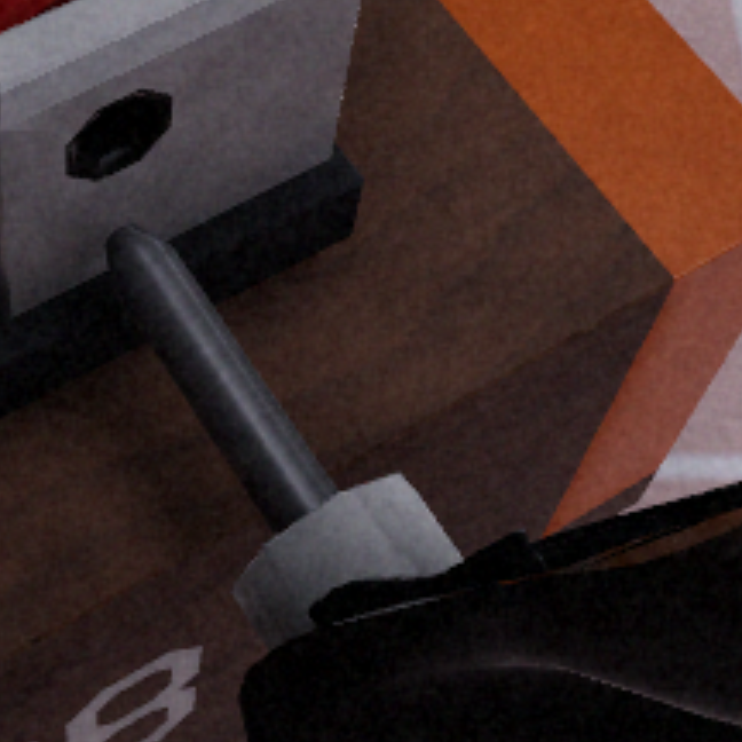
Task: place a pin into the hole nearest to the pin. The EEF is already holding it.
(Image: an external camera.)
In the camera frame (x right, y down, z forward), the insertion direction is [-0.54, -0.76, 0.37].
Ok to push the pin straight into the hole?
No. Shift the pin 4 mm right and 9 mm toward the camera. Then slide it straight in.
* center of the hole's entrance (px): (118, 135)
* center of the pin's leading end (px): (120, 234)
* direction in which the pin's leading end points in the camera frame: [-0.52, -0.77, 0.37]
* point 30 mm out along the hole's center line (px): (381, 497)
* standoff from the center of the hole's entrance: 1 mm
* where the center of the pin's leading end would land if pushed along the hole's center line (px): (111, 221)
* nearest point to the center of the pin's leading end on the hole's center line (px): (128, 148)
